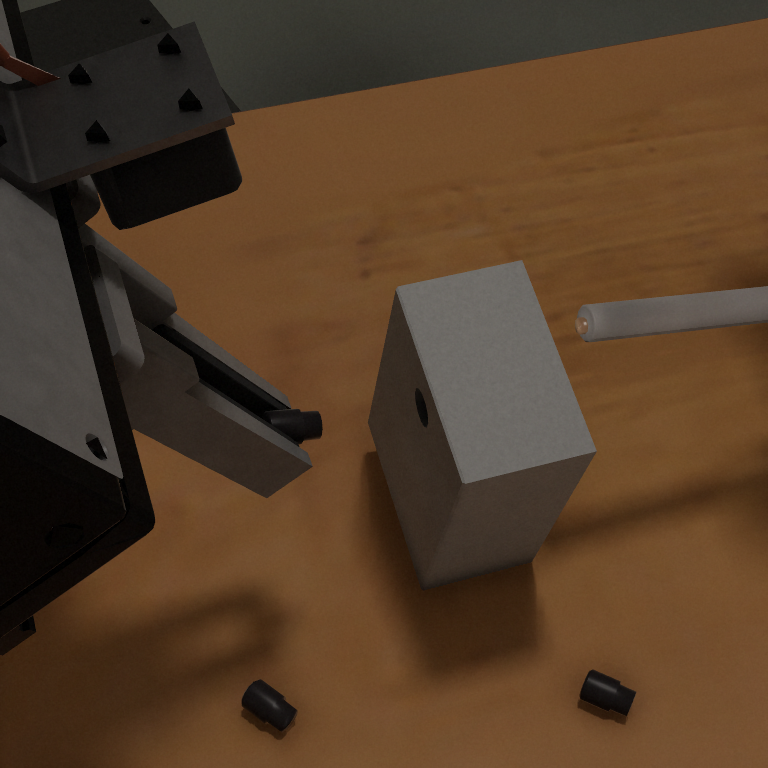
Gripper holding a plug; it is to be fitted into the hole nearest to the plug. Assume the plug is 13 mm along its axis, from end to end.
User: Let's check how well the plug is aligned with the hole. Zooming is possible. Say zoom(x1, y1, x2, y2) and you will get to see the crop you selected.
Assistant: zoom(250, 290, 490, 530)
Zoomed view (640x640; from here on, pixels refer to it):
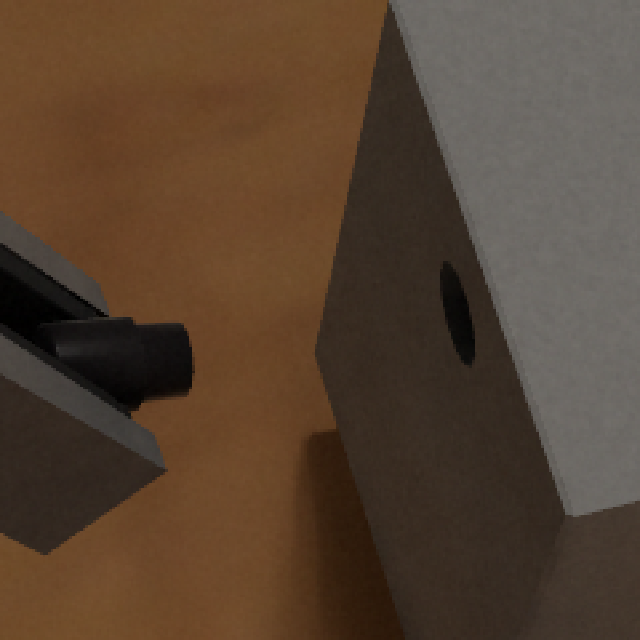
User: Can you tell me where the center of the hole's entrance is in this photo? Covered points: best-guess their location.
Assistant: (457, 314)
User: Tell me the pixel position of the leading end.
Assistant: (180, 359)
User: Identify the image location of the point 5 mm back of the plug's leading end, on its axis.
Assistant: (125, 364)
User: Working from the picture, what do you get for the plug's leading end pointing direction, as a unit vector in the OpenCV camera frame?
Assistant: [0.93, -0.07, 0.37]
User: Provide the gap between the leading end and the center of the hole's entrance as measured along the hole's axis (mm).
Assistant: 25
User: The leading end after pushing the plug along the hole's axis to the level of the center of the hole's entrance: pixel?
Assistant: (455, 295)
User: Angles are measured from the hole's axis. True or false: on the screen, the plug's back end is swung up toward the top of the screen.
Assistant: True
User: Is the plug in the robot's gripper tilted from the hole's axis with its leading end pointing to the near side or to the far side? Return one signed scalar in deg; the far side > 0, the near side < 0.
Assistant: 9.9
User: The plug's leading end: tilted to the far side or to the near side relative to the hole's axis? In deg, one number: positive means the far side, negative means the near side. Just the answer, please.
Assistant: 9.9
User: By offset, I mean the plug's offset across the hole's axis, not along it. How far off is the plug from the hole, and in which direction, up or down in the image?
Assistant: 2 mm up
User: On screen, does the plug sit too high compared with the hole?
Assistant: Yes
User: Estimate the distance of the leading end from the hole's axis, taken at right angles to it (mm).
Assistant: 2
